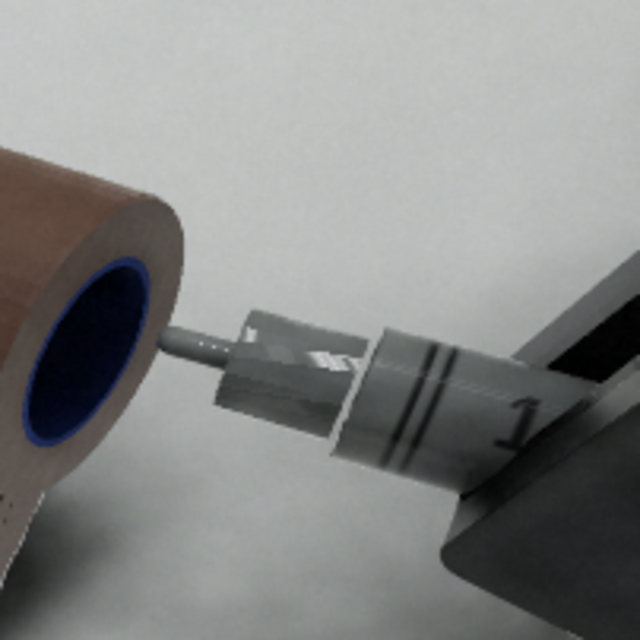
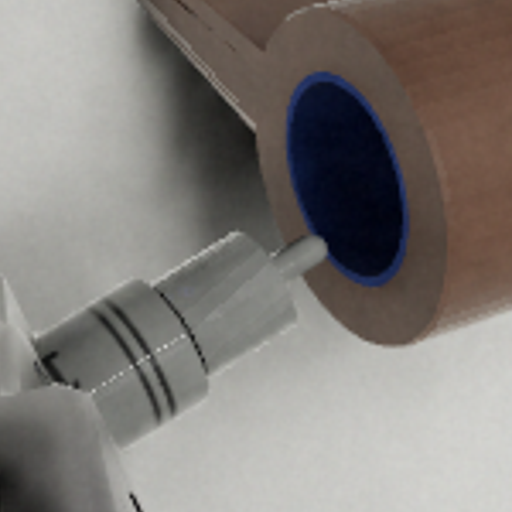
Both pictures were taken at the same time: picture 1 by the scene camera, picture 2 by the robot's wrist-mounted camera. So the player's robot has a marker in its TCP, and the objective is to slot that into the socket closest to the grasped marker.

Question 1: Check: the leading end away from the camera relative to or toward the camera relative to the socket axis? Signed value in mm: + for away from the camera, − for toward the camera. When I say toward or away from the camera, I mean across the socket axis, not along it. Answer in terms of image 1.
2.6
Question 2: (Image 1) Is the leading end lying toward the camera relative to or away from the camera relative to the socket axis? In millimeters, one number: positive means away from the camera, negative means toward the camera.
2.6
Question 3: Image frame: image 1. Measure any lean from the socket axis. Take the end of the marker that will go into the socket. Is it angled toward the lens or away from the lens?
Toward the lens
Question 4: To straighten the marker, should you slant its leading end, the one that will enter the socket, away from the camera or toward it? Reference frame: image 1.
away
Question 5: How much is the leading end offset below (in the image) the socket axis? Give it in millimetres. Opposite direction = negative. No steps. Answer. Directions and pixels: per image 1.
-4.0
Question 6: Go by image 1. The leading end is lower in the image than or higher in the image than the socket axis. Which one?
Higher
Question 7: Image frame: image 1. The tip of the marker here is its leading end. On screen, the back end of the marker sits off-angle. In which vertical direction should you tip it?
Down
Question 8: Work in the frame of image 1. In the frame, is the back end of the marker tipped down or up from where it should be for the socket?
up
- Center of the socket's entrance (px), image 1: [87, 354]
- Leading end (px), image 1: [156, 336]
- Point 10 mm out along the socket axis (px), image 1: [188, 396]
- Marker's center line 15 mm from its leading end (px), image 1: [336, 386]
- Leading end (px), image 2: [324, 241]
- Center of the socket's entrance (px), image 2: [344, 179]
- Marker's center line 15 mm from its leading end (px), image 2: [185, 328]
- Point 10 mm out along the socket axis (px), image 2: [248, 208]
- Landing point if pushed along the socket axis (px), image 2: [361, 230]
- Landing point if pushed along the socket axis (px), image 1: [117, 321]
